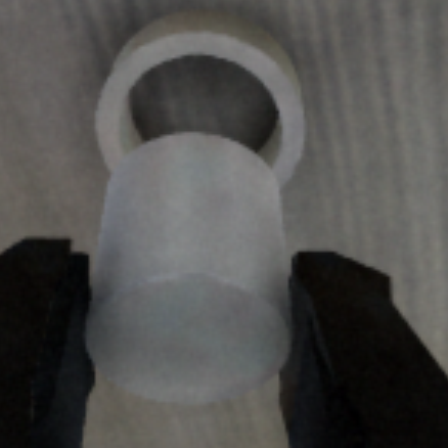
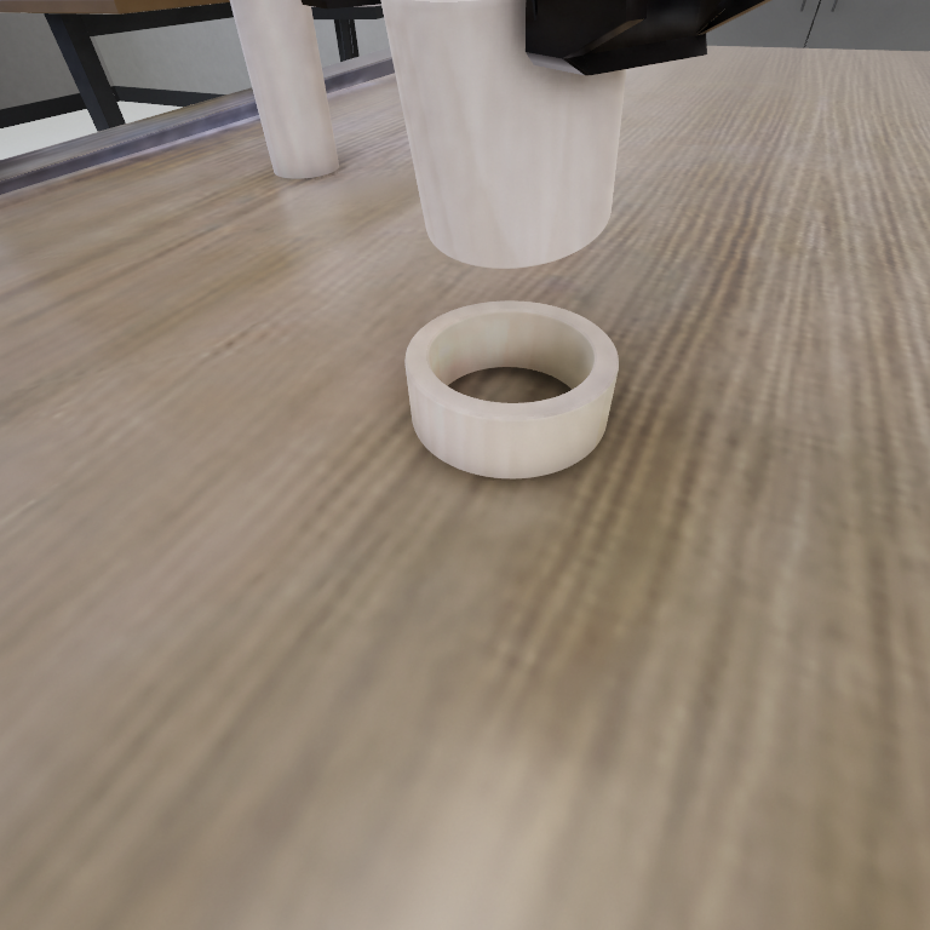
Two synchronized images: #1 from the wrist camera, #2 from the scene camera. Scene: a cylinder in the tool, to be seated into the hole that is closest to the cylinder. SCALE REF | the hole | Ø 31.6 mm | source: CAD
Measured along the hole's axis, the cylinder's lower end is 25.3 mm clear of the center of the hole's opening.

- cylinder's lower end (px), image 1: (193, 201)
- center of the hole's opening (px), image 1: (200, 134)
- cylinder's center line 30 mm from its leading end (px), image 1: (189, 346)
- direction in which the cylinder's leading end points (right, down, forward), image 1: [-0.02, -0.67, 0.74]
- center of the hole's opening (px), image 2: (510, 350)
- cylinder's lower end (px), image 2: (516, 213)
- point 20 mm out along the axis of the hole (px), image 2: (514, 245)
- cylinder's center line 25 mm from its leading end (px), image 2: (507, 10)
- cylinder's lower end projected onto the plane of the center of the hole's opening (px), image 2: (510, 352)
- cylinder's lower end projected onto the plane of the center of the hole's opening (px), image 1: (202, 136)
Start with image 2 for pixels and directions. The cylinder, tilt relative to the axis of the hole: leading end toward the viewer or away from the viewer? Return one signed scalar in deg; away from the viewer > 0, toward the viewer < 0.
10.8
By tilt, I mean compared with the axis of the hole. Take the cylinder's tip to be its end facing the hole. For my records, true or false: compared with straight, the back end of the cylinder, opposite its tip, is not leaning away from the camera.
True
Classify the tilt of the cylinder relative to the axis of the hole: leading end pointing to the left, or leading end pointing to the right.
right
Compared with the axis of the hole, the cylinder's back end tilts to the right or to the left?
left
